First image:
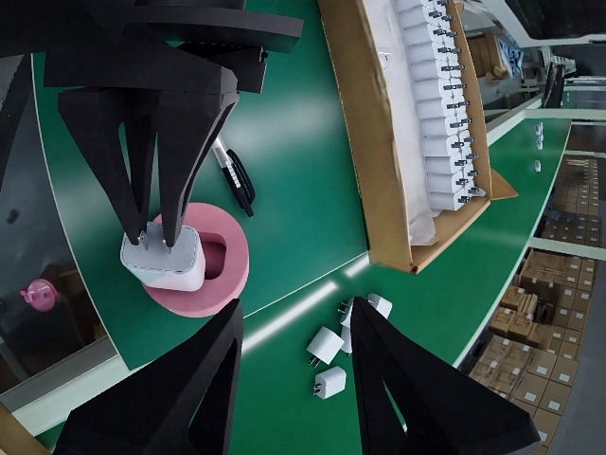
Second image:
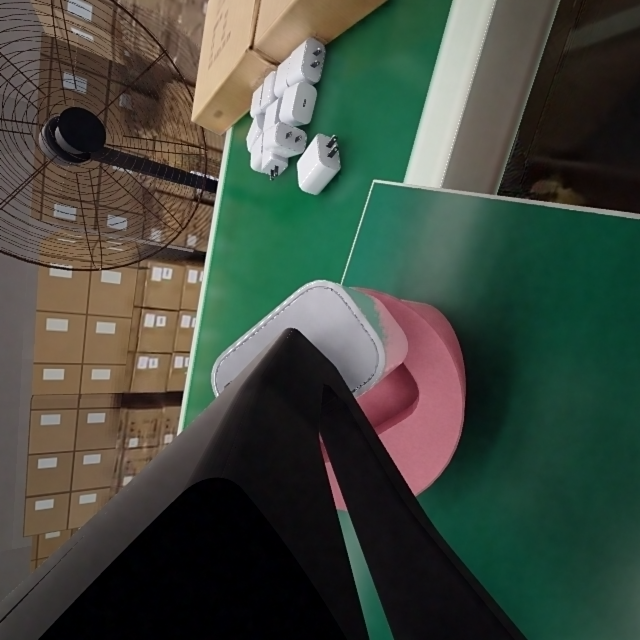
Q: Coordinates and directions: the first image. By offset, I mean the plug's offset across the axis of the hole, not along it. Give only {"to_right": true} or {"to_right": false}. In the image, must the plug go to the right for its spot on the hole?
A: {"to_right": true}
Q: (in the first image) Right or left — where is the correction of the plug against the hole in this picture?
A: Right
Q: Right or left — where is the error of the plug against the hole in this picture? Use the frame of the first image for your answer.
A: Left
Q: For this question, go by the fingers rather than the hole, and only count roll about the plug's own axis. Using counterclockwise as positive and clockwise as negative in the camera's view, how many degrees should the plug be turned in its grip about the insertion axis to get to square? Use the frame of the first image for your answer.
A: -3°
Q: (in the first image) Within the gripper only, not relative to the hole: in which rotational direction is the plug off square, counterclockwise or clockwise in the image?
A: Counterclockwise
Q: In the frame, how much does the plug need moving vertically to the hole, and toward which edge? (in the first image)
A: 12.5 mm, toward the top edge
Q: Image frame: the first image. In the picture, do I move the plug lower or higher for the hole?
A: Move it higher in the picture.
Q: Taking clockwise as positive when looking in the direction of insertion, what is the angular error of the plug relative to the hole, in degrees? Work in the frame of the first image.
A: -2°
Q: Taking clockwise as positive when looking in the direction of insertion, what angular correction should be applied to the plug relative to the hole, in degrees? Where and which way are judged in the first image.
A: 2°
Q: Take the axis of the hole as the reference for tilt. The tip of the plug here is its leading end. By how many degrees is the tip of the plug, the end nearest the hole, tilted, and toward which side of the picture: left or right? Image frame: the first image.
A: 4° to the left
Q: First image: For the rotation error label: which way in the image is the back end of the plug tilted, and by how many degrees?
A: Right, 4°
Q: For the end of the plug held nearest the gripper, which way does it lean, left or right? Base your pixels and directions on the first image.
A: right
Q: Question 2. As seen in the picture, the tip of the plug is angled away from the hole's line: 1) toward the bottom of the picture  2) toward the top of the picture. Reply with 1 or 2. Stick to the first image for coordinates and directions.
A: 2
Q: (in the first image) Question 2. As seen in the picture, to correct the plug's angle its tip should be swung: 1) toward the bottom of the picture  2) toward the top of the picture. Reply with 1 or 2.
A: 1
